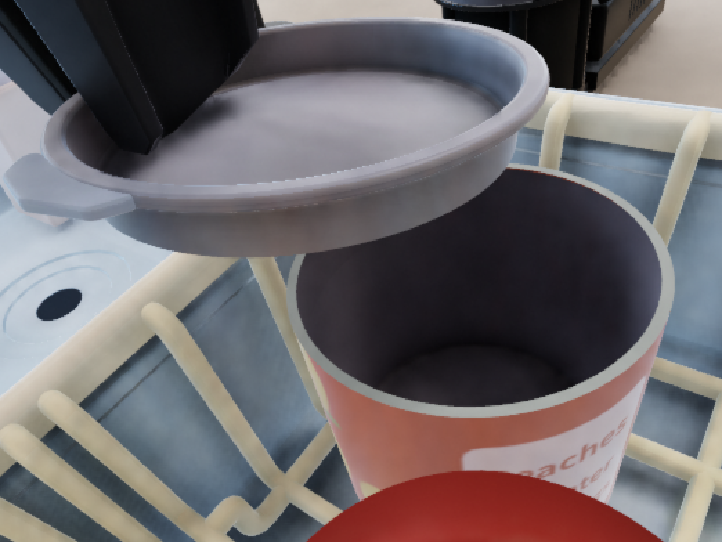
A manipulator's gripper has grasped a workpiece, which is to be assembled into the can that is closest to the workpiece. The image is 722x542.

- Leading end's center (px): (304, 141)
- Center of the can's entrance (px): (466, 262)
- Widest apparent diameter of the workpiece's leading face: 427 px
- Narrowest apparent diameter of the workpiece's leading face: 175 px
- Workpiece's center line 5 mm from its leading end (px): (298, 107)
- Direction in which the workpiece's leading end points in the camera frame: [0.10, 0.77, 0.63]
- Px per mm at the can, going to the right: 5.9
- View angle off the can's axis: 49°
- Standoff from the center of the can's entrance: 26.8 mm
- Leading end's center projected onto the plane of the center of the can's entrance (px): (339, 279)
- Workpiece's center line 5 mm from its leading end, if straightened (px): (296, 108)
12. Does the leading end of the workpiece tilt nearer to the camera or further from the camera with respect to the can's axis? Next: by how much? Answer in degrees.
5° nearer
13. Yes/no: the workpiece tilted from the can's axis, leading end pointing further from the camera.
No
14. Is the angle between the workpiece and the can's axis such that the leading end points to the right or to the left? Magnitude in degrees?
4° left
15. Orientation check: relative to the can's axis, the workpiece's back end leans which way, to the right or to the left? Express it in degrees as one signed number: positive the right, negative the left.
4
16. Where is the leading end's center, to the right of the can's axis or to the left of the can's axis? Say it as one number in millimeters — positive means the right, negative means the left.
-22.2
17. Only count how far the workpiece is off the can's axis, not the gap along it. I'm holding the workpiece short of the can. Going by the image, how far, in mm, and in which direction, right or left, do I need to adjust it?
22.2 mm, right
